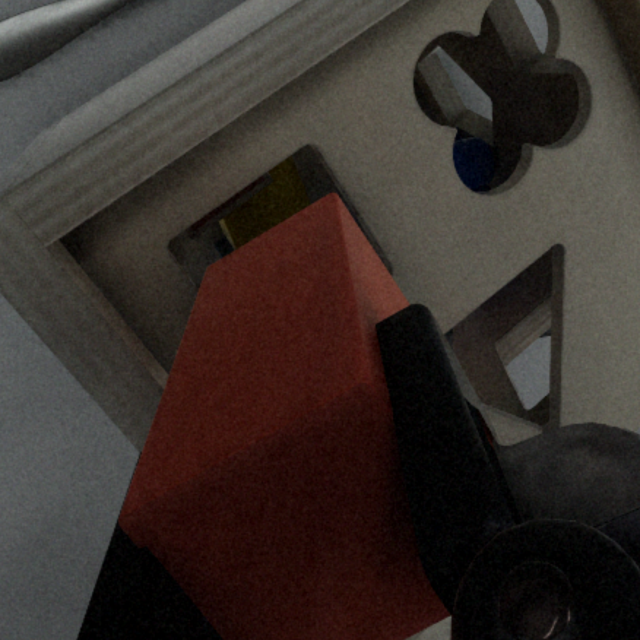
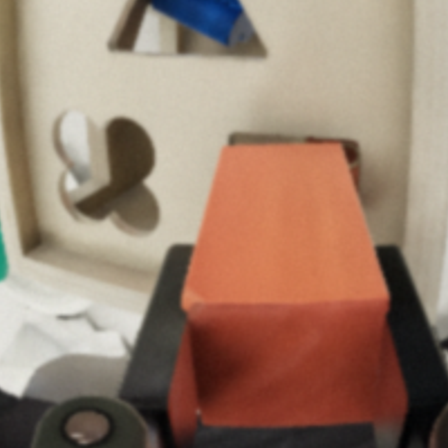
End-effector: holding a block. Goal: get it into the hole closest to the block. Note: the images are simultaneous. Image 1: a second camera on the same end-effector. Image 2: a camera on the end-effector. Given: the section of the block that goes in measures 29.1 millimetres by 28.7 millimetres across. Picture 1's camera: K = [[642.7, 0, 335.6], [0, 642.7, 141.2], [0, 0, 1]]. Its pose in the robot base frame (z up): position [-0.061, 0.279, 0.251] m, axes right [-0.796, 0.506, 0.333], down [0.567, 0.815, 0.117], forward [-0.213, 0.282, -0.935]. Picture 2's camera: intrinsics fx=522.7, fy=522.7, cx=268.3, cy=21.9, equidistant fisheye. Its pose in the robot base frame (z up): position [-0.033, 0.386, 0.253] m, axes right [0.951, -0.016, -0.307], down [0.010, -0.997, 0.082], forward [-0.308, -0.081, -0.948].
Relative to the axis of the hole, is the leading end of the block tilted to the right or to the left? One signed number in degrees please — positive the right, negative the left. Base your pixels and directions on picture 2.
-17
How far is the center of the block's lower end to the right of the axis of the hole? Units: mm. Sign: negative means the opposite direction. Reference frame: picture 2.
-0.3
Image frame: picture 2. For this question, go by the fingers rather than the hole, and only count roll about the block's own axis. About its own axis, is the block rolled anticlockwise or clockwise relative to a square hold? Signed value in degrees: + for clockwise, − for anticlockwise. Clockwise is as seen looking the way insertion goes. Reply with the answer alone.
-2
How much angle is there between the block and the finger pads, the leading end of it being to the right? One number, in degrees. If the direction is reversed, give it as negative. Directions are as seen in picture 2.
0
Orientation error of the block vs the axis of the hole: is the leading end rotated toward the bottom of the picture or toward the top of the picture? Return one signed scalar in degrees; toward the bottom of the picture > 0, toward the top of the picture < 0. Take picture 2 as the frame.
-4
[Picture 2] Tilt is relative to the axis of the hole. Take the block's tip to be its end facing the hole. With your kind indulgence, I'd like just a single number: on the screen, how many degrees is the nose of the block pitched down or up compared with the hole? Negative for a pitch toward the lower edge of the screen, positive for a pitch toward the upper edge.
+4°
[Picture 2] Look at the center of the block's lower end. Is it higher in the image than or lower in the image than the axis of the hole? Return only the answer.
Higher
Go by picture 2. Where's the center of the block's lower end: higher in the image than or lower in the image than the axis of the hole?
Higher
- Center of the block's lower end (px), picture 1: [310, 288]
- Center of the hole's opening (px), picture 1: [287, 260]
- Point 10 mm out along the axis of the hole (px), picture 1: [301, 276]
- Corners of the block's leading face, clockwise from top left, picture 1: [204, 267], [334, 187], [413, 308], [288, 381]
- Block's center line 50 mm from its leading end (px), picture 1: [313, 482]
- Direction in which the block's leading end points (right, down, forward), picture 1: [-0.05, -0.23, 0.97]
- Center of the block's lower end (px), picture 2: [282, 196]
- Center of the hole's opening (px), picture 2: [292, 199]
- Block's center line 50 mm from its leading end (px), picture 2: [288, 331]
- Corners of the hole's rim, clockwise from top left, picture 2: [228, 131], [360, 140], [355, 262], [233, 246]
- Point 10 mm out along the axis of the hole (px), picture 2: [281, 214]
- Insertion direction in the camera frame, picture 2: [0.31, -0.08, 0.95]
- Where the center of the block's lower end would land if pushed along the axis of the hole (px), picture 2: [291, 184]
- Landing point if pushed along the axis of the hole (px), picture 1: [299, 275]
